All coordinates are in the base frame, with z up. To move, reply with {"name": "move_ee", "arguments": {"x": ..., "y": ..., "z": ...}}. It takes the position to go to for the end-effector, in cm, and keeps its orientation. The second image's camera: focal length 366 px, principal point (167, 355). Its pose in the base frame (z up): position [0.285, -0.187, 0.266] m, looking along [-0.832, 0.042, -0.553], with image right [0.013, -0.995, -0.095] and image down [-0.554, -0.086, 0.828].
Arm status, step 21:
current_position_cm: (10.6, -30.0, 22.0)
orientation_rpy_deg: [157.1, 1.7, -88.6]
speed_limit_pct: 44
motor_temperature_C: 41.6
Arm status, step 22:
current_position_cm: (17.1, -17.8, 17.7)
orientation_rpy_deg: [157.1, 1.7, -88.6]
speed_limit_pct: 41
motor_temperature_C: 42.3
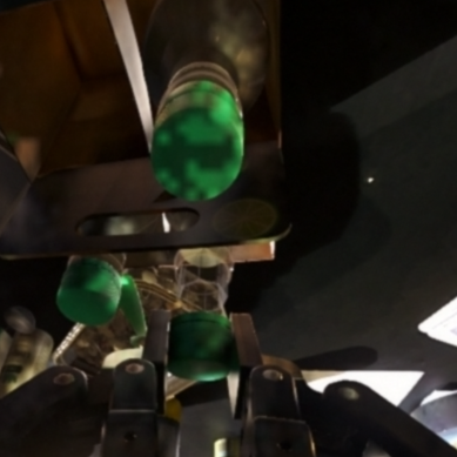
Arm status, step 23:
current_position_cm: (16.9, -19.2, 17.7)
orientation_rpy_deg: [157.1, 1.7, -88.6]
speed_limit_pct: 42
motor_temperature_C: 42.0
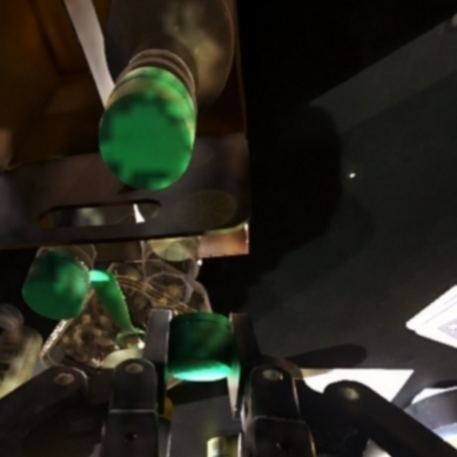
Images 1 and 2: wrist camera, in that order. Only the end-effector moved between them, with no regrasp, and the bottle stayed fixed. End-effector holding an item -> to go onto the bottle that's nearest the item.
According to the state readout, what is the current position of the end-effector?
(16.9, -19.2, 17.7)

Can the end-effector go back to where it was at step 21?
{"name": "move_ee", "arguments": {"x": 10.6, "y": -30.0, "z": 22.0}}
